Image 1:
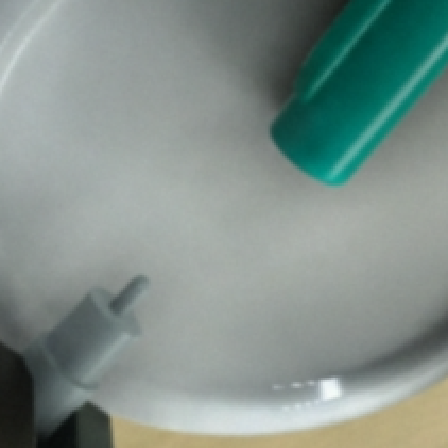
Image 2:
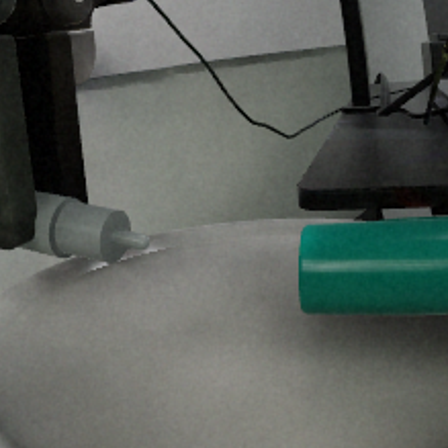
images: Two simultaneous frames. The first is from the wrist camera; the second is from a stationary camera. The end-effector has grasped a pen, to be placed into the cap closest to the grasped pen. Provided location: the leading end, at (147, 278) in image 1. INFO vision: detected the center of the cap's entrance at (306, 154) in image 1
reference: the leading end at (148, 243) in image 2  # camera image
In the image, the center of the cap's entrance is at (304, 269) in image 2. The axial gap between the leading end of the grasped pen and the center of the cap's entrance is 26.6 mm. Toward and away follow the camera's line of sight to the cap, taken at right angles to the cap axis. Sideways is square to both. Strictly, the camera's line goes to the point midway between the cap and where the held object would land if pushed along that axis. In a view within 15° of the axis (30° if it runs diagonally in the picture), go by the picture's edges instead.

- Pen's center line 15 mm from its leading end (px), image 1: (77, 352)
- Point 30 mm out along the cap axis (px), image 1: (177, 312)
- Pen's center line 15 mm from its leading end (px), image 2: (77, 228)
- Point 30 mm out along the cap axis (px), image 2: (111, 267)
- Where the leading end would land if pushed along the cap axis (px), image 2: (310, 241)
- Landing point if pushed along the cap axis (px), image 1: (261, 134)
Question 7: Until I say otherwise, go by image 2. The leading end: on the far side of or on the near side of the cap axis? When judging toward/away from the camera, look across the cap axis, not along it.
Far side
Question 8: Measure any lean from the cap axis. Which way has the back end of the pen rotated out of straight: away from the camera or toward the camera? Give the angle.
Away from the camera, 5°
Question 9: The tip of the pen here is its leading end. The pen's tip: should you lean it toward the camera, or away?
away
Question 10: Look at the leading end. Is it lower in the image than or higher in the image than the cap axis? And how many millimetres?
Higher, 4.0 mm
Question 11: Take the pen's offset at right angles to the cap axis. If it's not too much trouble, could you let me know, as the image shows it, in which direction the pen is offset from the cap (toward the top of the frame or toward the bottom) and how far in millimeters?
Toward the top of the frame, 4.0 mm
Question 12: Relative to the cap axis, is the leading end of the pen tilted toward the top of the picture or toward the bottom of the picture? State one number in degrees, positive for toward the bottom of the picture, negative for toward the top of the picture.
10
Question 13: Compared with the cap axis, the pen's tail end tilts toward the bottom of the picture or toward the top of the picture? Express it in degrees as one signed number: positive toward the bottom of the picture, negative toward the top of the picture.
-10
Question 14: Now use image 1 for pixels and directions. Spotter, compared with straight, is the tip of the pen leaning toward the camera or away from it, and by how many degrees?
Away from the camera, 11°
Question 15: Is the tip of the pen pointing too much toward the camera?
No
